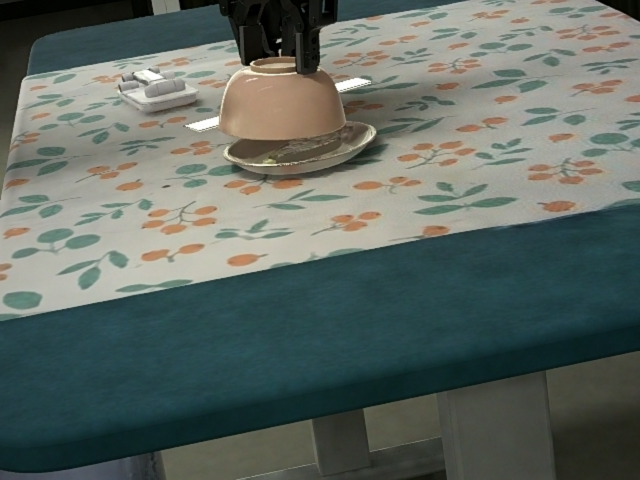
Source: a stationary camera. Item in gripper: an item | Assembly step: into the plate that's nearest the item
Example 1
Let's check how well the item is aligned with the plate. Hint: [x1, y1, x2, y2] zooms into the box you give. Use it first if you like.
[110, 0, 450, 340]
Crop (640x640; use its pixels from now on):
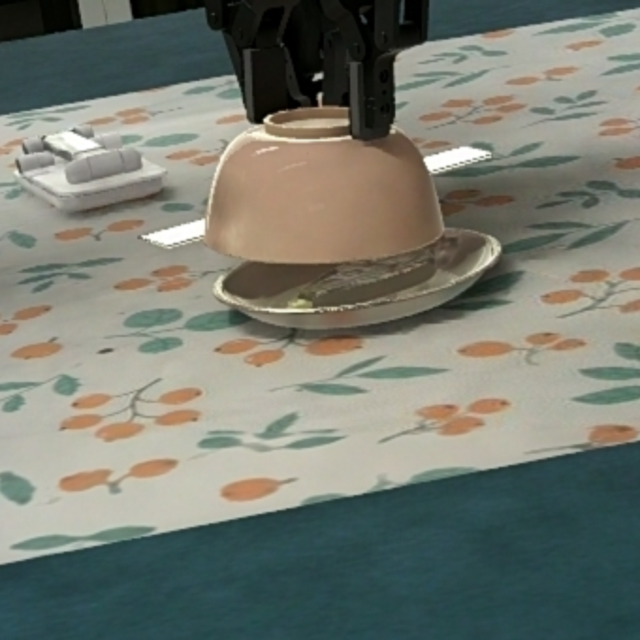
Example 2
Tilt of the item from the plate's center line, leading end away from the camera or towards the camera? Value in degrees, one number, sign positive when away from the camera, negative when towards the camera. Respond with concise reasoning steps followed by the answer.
If it were straight, the item would be seen about 76° from end-on
It's seen about 77° from end-on
Its upper end leans 77 - 76 = 1° away from the camera, so its leading end points towards the camera
Final answer: -1
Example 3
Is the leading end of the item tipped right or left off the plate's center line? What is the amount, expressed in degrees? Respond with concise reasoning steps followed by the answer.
Leading end at (323, 235)
50 mm back along its center line: (319, 135)
If it were straight, that would be at (308, 136)
The difference has a component of 10.4 px right
At about 2.04 px/mm, that's 10.4 / 2.04 = 5.1 mm
Its upper end leans asin(5.1 / 50) = 6° that way, so its leading end points left
Final answer: 6 degrees left
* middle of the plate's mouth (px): (357, 266)
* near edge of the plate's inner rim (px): (363, 303)
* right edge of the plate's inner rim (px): (492, 246)
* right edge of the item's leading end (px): (443, 229)
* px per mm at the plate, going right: 2.0
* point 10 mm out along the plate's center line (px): (354, 246)
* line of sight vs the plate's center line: 75 degrees
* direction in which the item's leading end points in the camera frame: [0.04, 0.95, 0.31]
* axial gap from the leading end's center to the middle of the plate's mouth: 12.0 mm
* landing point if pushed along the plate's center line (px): (327, 258)
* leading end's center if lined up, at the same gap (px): (353, 242)
